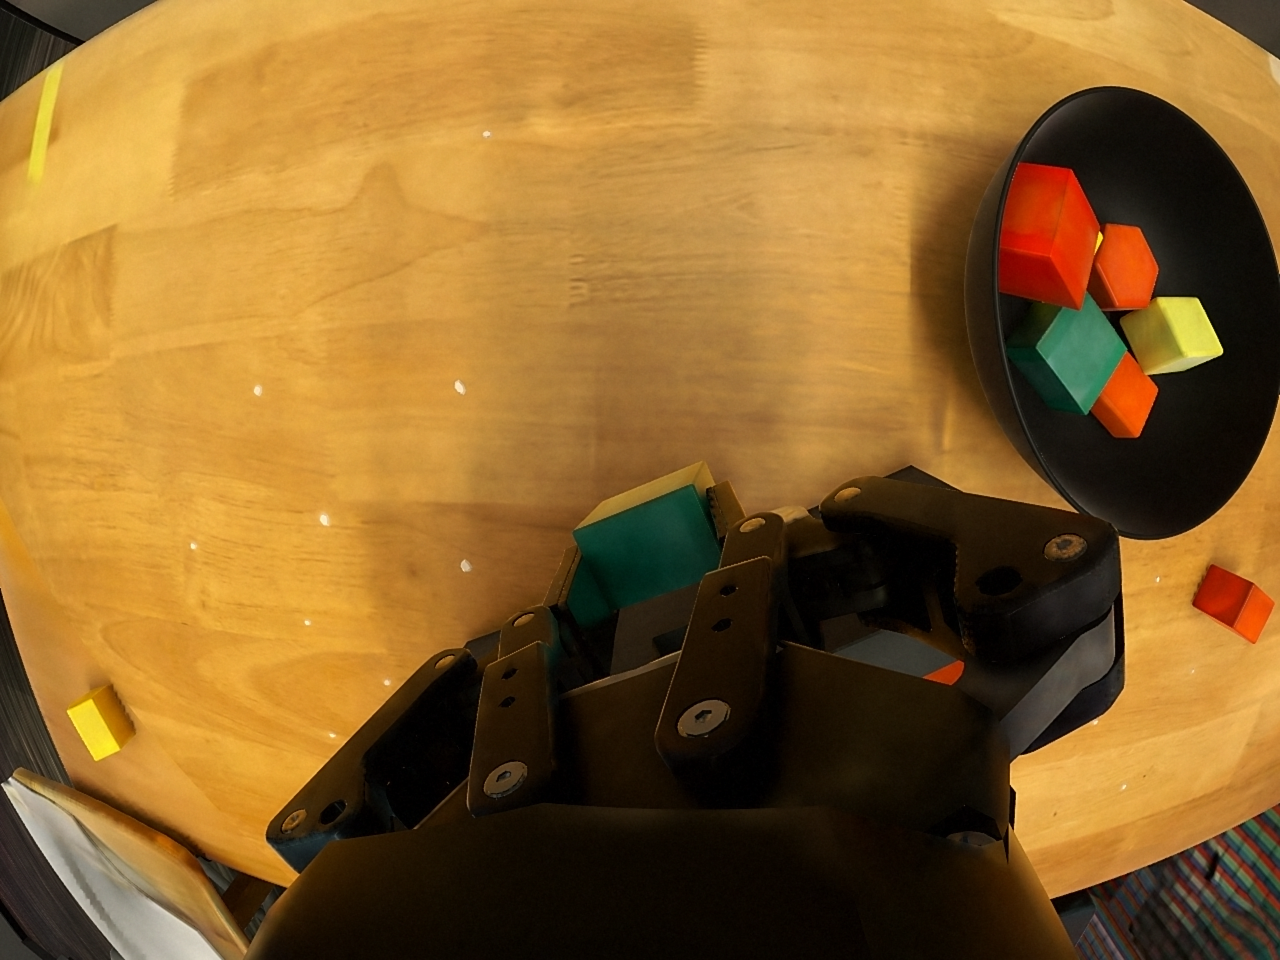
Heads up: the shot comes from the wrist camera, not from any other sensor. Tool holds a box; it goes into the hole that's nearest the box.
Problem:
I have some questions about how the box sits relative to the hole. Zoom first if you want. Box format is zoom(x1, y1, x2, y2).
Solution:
zoom(490, 430, 860, 800)
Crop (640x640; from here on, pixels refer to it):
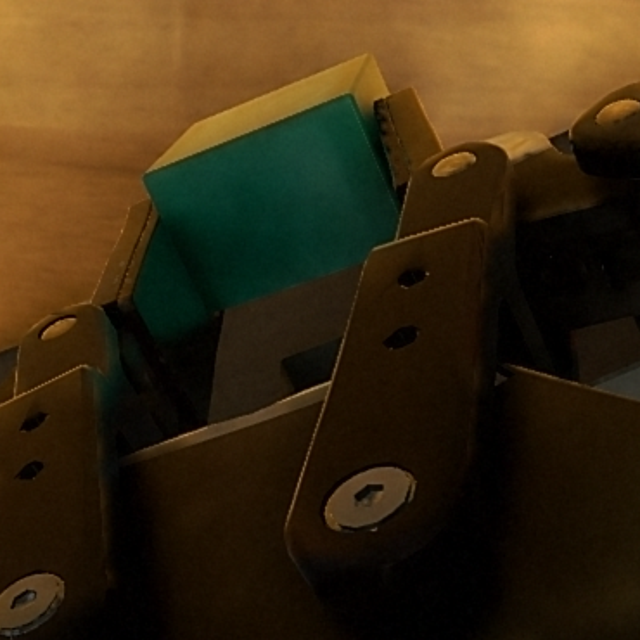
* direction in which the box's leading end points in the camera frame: [0.41, 0.90, 0.12]

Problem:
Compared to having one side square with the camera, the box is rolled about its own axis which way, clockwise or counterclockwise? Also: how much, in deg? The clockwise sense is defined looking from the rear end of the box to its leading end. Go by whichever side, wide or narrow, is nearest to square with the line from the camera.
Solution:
17° clockwise
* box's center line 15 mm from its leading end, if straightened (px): [285, 161]
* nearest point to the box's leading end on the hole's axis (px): [321, 242]
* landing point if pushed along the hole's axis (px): [377, 369]

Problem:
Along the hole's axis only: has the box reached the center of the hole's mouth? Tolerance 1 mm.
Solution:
no
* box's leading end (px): [322, 244]

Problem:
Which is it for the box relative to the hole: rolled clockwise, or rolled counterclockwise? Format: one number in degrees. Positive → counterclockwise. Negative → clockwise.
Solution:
-8

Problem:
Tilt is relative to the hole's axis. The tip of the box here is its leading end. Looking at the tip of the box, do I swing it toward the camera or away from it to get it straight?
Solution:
Away

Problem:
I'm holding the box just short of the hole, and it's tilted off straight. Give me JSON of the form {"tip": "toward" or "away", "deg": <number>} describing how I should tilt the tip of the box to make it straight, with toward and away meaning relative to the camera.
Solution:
{"tip": "away", "deg": 3}
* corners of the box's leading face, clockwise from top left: [248, 243], [427, 177], [415, 244], [203, 318]
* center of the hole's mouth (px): [376, 366]

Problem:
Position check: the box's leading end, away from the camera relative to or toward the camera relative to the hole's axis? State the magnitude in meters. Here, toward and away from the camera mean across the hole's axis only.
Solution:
0.001 m toward

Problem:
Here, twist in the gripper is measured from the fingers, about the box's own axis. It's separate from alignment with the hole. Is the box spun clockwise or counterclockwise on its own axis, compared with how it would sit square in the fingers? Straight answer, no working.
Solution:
clockwise
